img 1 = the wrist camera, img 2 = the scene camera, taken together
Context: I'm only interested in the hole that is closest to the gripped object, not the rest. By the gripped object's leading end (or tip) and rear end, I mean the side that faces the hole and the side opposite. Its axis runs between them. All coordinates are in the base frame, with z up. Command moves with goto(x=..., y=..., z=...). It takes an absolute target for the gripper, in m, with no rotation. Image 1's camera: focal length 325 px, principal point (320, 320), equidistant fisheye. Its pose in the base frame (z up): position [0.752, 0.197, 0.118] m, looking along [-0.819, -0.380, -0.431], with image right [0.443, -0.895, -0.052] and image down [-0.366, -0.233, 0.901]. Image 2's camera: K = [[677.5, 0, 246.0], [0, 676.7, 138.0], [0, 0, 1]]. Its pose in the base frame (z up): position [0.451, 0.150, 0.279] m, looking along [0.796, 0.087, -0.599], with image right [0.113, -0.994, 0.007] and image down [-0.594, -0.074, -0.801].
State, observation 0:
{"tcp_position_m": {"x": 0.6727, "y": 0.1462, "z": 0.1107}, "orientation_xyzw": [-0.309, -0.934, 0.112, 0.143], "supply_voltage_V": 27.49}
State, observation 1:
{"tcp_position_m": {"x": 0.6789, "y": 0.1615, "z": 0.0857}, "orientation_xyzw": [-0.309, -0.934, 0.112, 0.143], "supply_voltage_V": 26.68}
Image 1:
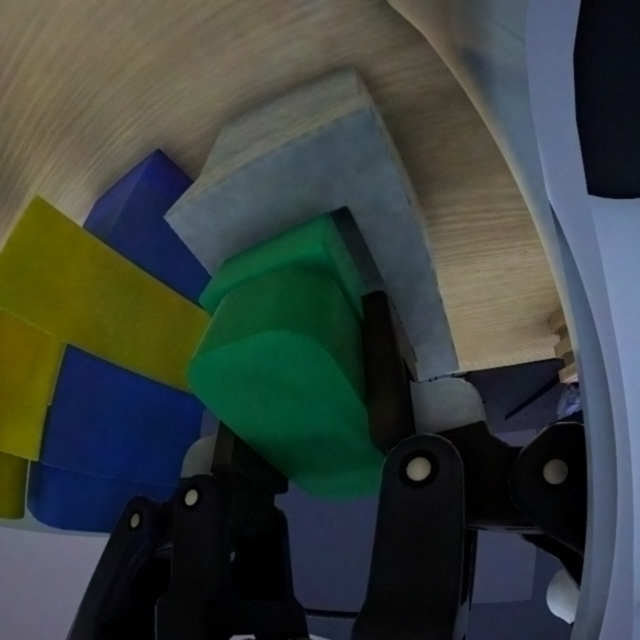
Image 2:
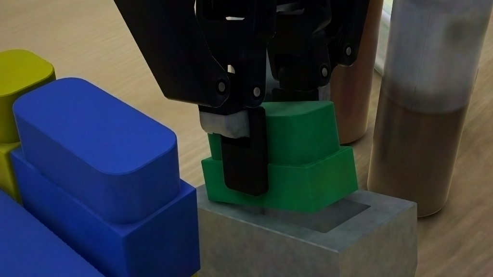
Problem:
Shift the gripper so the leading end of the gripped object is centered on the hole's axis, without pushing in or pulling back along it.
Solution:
goto(x=0.6808, y=0.1579, z=0.0855)
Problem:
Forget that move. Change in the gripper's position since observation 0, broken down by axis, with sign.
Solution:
{"x": 0.0062, "y": 0.0153, "z": -0.0250}
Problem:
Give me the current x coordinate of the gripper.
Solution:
0.6789 m
